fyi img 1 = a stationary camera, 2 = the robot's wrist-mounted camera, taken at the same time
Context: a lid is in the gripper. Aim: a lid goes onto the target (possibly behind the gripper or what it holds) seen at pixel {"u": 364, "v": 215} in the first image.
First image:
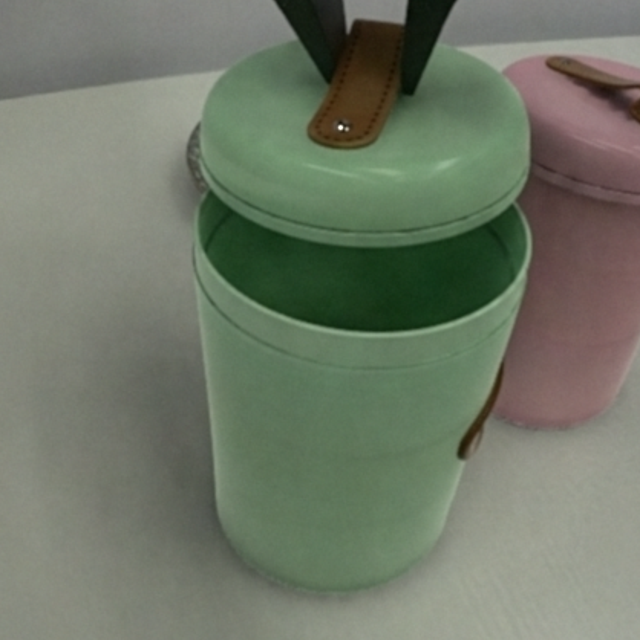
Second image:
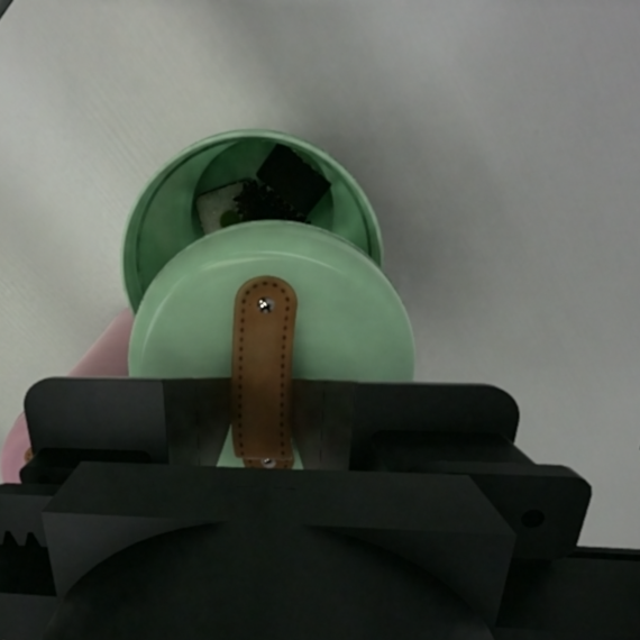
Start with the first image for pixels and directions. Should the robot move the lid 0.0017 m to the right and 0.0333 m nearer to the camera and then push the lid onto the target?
Not yet. Swing the lid's tail end 2.3 degrees further from the camera, pivoting on its leading end. Then make that move, and guide it straight on.
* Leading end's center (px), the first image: [364, 143]
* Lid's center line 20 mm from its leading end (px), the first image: [366, 90]
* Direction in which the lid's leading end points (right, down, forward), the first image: [0.06, 0.84, 0.54]
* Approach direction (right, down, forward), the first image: [0.02, 0.86, 0.51]
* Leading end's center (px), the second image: [267, 361]
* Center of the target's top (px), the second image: [247, 281]
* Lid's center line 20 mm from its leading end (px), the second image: [267, 385]
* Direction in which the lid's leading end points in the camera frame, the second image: [0.09, -0.43, 0.90]
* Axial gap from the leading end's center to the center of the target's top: 0.0070 m
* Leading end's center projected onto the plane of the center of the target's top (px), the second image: [267, 354]
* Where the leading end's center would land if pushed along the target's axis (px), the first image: [363, 161]
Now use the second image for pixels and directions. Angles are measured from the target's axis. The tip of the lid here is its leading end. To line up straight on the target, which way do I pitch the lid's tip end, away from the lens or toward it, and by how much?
Toward the lens, 2.8°
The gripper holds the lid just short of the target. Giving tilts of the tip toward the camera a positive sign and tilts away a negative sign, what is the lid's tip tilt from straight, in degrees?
-2.8°
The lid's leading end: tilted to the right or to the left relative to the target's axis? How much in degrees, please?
1.2 degrees left
